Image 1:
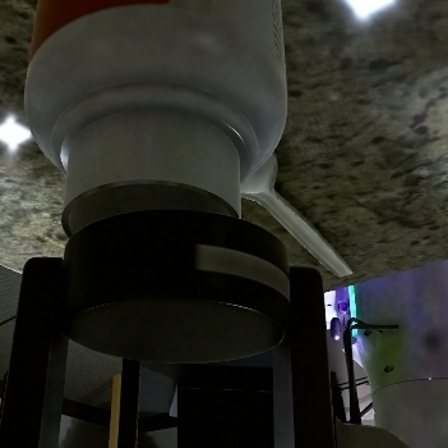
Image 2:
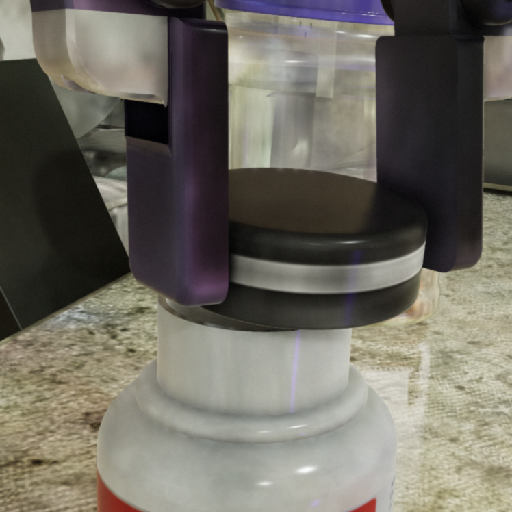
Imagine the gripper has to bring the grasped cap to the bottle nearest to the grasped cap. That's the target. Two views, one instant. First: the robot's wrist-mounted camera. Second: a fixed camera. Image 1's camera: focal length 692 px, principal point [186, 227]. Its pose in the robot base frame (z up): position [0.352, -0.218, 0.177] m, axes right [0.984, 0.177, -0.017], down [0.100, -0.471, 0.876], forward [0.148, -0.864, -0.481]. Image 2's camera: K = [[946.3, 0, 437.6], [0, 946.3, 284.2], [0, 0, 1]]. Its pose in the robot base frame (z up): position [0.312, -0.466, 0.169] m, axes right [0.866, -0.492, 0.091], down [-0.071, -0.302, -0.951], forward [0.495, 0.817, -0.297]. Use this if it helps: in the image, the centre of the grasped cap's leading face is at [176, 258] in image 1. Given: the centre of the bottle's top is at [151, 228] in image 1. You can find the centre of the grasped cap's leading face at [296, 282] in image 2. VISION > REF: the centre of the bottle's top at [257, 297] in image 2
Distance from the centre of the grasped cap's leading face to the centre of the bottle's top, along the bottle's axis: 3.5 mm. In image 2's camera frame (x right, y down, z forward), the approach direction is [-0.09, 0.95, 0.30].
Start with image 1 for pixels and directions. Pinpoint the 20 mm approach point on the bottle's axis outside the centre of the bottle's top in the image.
[146, 336]
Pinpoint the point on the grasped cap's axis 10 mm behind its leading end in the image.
[175, 311]
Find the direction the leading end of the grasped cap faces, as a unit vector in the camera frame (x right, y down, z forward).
[0.02, -0.90, 0.43]
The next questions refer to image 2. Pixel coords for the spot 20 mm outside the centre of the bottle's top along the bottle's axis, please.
[261, 178]
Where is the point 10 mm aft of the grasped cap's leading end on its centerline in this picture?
[301, 223]
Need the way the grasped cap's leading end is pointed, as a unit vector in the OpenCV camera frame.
[-0.12, 0.93, 0.34]
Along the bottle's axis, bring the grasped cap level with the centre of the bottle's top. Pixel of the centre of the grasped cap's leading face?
[295, 302]
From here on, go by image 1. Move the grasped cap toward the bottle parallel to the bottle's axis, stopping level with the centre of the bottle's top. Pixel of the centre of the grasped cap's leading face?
[177, 241]
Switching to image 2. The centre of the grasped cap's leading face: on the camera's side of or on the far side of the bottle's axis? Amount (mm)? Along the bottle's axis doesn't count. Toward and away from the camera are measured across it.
1.7 mm to the camera's side
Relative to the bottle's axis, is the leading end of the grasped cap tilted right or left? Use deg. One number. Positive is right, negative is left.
-1
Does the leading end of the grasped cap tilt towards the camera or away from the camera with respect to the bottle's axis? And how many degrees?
3° away
